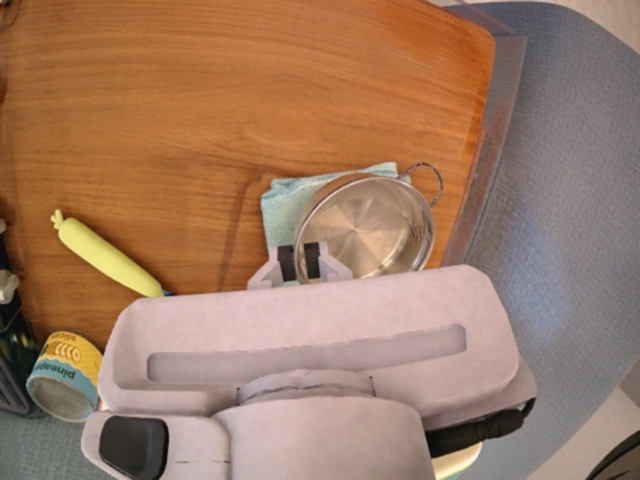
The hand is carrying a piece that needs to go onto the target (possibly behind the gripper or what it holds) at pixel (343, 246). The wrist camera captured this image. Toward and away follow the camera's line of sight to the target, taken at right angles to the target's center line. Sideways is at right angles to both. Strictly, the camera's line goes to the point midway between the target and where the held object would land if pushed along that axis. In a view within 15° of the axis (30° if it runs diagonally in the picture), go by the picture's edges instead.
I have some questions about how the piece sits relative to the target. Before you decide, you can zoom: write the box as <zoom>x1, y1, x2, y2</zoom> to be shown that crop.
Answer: <zoom>170, 10, 510, 350</zoom>
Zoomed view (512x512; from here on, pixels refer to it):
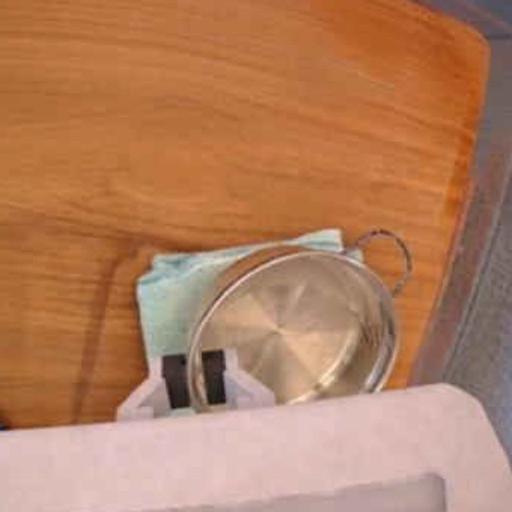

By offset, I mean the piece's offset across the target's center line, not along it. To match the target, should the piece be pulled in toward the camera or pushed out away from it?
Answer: Pushed out

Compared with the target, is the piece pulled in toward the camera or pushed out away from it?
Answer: Pulled in

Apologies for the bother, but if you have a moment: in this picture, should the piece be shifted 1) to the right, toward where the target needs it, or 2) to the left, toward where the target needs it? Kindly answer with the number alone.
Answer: 2

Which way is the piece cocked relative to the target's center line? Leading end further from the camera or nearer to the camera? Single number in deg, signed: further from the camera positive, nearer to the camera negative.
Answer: -1.0

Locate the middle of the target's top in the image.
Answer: x=260, y=356

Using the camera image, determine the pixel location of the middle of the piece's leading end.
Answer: x=276, y=332

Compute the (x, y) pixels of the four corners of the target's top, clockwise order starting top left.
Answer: x=138, y=267, x=364, y=243, x=348, y=421, x=163, y=459

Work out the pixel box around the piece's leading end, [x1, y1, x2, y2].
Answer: [189, 246, 354, 406]

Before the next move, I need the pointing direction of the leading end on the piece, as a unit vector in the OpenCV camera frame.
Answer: [-0.25, -0.46, 0.85]

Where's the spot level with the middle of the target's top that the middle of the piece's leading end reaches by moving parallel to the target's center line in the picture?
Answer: x=273, y=327

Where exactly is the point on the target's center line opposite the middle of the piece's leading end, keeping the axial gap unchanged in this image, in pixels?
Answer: x=264, y=361
